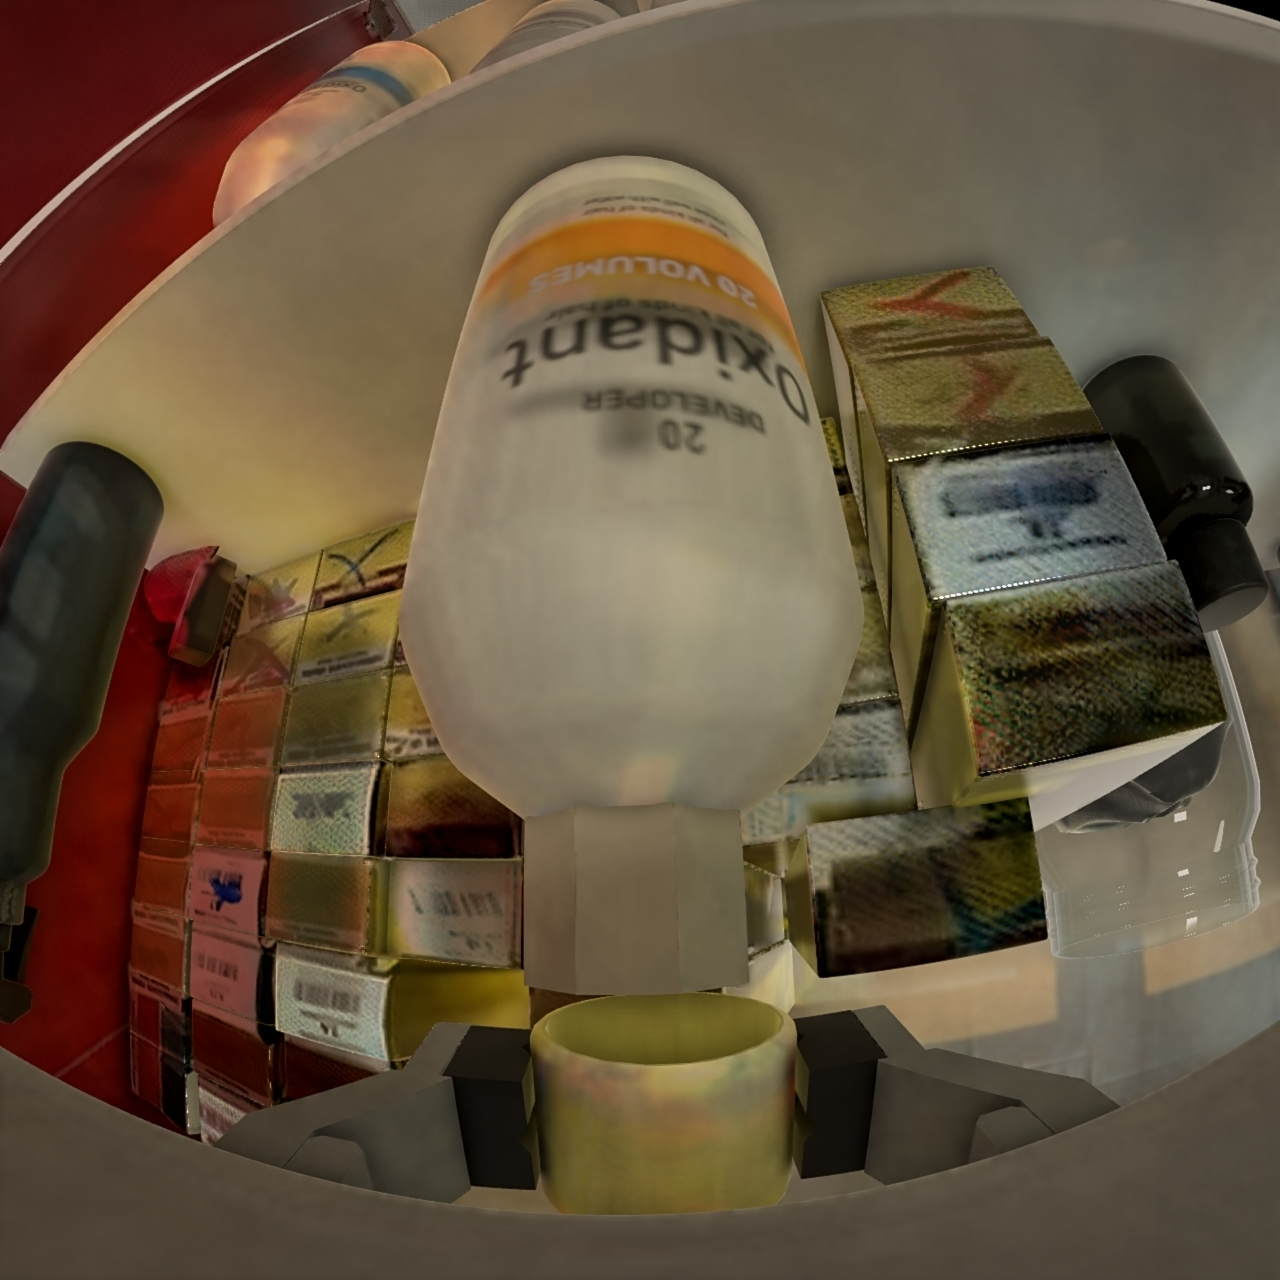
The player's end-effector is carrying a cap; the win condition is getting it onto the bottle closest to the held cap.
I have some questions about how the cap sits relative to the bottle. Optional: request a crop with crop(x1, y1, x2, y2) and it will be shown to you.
crop(360, 850, 780, 1270)
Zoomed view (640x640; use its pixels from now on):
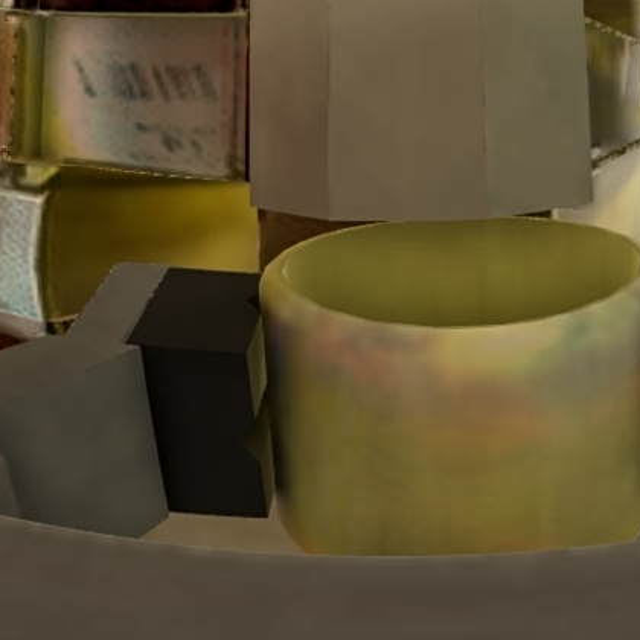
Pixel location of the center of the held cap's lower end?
(461, 263)
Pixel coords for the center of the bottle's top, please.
(425, 203)
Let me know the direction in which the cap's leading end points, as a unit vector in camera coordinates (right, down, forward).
[-0.03, -0.96, 0.28]
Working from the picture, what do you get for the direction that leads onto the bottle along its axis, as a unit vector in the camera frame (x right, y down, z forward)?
[-0.02, -0.90, 0.43]
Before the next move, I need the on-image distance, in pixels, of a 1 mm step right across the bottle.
12.3
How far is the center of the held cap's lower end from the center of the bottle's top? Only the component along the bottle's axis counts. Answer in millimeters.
5.7 mm
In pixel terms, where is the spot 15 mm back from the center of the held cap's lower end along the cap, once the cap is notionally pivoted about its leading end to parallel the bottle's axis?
(465, 424)
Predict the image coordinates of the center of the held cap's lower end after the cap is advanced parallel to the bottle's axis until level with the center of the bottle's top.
(459, 199)
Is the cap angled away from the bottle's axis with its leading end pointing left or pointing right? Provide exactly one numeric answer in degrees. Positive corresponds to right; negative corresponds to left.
0
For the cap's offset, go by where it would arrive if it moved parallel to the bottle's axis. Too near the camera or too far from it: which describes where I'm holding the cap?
Too far from it.
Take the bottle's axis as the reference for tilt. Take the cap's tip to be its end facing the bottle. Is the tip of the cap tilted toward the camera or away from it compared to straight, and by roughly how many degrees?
Toward the camera, 9°
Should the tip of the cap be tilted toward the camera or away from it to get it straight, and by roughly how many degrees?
Away from the camera, 9°
